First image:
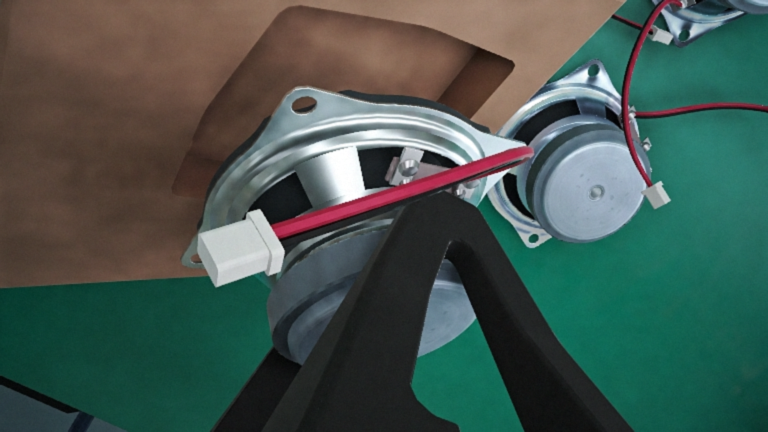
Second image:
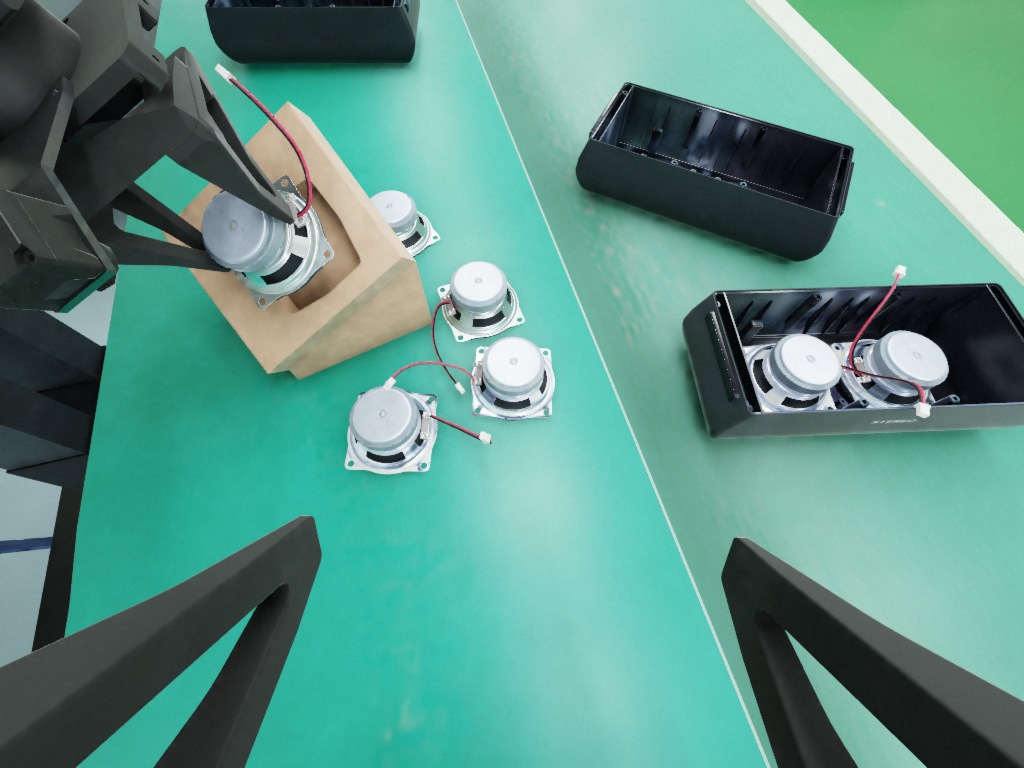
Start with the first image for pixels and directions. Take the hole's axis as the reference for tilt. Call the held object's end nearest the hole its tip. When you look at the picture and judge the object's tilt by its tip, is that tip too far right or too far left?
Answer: The tip is too far right.
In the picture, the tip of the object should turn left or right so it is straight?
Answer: left
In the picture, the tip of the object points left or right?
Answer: right
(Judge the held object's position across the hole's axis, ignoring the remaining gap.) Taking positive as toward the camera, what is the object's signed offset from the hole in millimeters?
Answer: -0.9 mm
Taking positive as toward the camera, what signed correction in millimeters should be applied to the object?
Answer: +0.9 mm
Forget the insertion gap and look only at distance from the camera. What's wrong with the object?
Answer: Too far from the camera.
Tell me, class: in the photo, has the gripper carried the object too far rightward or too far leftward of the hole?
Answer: It has carried it too far leftward.
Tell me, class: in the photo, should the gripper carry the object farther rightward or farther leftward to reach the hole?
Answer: It should carry it farther rightward.
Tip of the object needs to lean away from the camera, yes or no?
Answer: No
